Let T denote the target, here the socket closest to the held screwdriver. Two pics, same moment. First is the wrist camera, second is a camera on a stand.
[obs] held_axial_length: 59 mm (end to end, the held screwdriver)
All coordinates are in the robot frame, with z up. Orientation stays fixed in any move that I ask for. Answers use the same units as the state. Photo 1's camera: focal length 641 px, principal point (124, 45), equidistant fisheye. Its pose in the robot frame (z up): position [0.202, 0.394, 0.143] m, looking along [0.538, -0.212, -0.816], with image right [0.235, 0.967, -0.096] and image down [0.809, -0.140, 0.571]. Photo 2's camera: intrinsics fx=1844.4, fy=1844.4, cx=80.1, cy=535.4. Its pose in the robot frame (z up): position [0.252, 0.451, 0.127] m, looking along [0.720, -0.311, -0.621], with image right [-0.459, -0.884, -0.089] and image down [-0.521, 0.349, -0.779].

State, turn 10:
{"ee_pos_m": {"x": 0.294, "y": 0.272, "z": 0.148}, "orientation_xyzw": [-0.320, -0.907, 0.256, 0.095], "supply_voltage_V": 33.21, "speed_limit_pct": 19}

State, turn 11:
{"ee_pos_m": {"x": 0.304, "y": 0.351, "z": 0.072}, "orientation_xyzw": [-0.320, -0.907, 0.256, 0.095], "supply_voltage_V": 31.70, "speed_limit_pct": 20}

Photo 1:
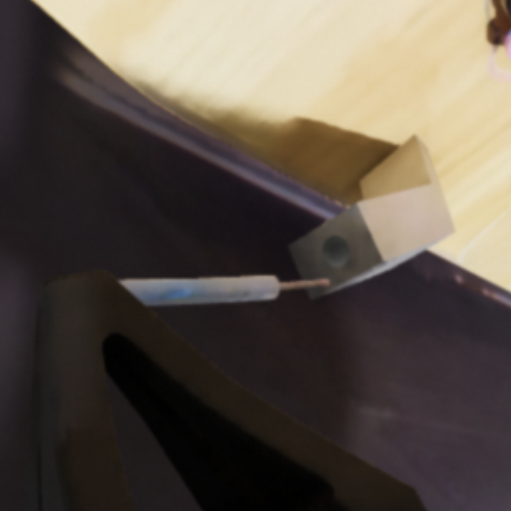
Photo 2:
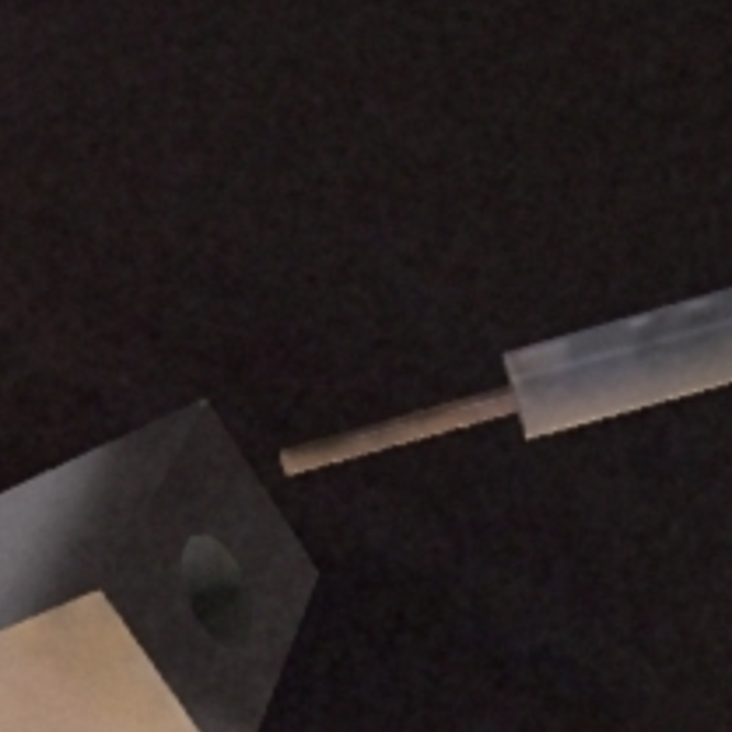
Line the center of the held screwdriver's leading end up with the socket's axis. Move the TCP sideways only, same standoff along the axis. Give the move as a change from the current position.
{"x": -0.002, "y": -0.003, "z": -0.006}
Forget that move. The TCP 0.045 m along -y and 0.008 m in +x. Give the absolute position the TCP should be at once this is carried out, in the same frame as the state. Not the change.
{"x": 0.312, "y": 0.306, "z": 0.072}
